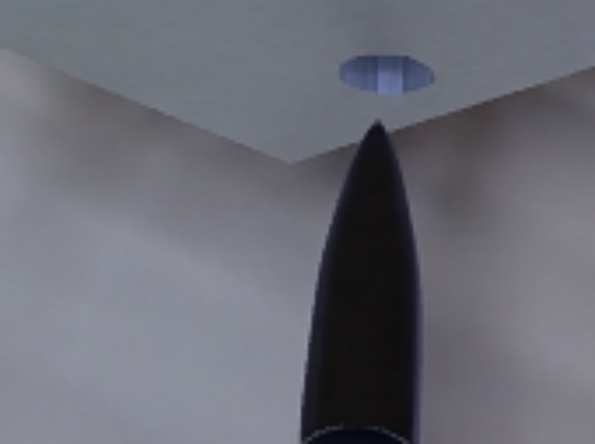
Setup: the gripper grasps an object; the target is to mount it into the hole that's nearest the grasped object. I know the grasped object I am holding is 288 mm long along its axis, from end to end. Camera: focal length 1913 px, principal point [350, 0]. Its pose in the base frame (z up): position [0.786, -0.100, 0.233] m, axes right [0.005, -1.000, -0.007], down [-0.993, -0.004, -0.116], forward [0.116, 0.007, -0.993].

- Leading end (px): [378, 122]
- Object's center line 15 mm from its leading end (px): [370, 253]
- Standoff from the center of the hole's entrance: 4.6 mm
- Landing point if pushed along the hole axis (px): [380, 73]

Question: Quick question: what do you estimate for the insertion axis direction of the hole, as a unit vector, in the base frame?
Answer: [0.94, -0.05, -0.33]

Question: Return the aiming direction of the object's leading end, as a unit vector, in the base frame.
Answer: [0.73, -0.05, -0.68]

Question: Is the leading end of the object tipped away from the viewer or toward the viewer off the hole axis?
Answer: Away

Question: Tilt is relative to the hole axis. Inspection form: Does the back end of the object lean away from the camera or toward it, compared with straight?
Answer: The back end leans 23° toward the camera.

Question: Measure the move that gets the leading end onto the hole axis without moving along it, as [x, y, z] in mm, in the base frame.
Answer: [-0.1, -0.4, -0.2]
